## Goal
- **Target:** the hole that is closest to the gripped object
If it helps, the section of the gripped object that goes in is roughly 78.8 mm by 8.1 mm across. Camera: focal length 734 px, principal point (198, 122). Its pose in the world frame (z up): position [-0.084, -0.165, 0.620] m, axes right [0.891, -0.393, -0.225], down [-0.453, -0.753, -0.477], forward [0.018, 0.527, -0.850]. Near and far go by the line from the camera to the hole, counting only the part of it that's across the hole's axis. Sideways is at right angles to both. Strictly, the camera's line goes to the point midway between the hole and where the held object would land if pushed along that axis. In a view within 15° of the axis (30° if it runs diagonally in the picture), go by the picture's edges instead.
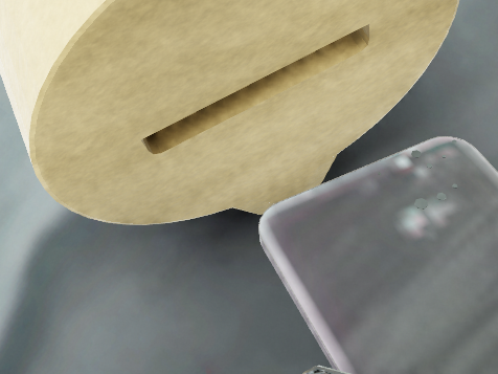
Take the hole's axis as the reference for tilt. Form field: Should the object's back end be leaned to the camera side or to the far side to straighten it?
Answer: The back end should be leaned 7° to the far side.
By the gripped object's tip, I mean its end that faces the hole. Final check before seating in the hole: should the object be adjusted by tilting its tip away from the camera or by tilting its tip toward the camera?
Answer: It should be adjusted by tilting its tip 7° toward the camera.
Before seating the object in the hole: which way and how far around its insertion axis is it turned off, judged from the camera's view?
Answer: clockwise 12°
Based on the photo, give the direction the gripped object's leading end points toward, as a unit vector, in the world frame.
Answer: [-0.04, 0.99, -0.14]
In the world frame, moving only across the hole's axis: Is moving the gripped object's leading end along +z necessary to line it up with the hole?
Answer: yes
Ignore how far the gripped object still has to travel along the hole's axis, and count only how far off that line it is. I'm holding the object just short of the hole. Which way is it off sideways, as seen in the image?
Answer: Right.
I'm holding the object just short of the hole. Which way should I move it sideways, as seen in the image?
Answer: Left.
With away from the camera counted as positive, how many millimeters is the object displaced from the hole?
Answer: 20.1 mm
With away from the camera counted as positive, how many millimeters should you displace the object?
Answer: -20.1 mm
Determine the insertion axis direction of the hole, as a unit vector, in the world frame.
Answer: [0.00, 1.00, 0.00]
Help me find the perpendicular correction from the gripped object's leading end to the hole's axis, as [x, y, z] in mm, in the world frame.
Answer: [-15.5, 0.0, 17.9]
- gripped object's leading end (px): (354, 176)
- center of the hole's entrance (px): (258, 92)
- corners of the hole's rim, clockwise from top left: (140, 139), (369, 23), (370, 46), (152, 157)
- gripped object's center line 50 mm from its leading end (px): (446, 299)
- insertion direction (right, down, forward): [-0.39, -0.75, 0.53]
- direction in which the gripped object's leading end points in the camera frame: [-0.39, -0.66, 0.64]
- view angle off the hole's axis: 58°
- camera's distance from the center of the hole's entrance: 24.7 cm
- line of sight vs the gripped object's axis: 60°
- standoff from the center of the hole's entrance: 35.2 mm
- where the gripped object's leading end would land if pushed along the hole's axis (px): (304, 98)
